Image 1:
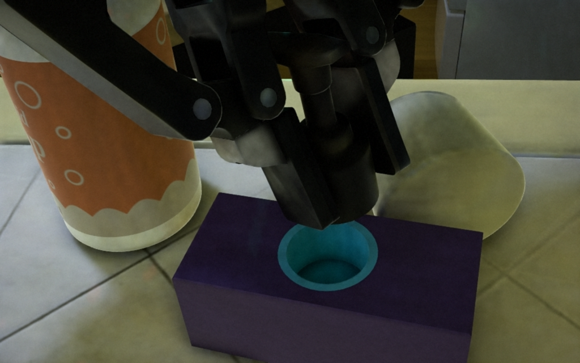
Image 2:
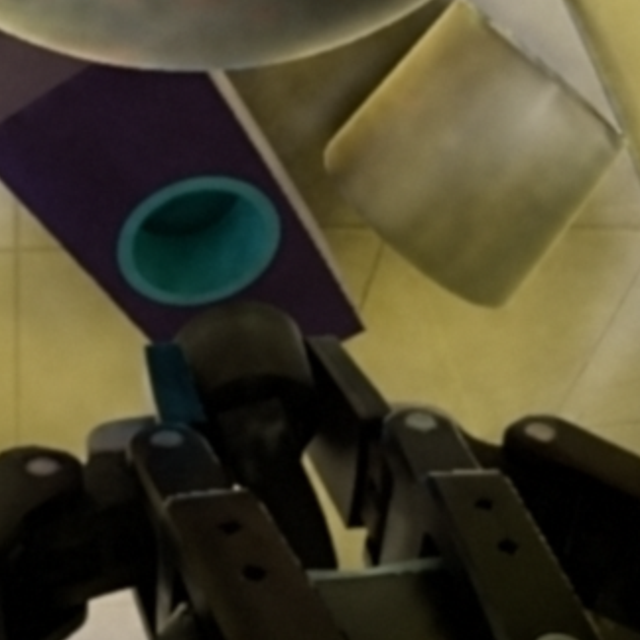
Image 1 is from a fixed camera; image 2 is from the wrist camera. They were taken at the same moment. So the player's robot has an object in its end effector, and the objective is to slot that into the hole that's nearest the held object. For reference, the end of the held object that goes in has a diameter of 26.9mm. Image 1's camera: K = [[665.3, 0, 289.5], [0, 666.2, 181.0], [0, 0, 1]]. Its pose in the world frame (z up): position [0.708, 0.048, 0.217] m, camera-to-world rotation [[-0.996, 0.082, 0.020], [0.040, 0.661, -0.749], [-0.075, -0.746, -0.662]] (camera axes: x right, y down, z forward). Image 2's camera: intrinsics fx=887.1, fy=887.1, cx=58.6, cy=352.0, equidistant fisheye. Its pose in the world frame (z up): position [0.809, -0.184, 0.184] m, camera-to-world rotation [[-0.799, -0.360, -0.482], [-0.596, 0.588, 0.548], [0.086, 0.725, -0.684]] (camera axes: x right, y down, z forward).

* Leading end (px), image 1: (338, 197)
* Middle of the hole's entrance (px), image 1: (327, 251)
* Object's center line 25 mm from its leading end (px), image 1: (326, 134)
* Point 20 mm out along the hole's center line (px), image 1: (325, 210)
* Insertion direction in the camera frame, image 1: [0.07, 0.75, 0.66]
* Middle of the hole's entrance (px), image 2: (199, 244)
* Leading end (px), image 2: (234, 353)
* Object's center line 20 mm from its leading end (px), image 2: (254, 424)
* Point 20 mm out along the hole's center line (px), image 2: (219, 308)
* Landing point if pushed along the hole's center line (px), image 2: (206, 260)
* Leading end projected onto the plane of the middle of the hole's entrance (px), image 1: (340, 255)
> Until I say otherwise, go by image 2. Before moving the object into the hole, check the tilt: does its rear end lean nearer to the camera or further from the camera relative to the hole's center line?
Nearer
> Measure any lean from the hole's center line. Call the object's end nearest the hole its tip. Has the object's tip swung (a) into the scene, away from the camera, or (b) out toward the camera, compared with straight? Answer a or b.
a
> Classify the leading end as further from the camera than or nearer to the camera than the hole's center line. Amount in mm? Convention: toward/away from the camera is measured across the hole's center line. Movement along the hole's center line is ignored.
5.0 mm further
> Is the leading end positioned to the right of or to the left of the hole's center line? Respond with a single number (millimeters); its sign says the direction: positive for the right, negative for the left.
0.3
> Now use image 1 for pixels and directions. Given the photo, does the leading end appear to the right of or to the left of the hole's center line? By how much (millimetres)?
4.4 mm right
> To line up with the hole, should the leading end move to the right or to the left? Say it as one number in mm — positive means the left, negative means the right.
4.4
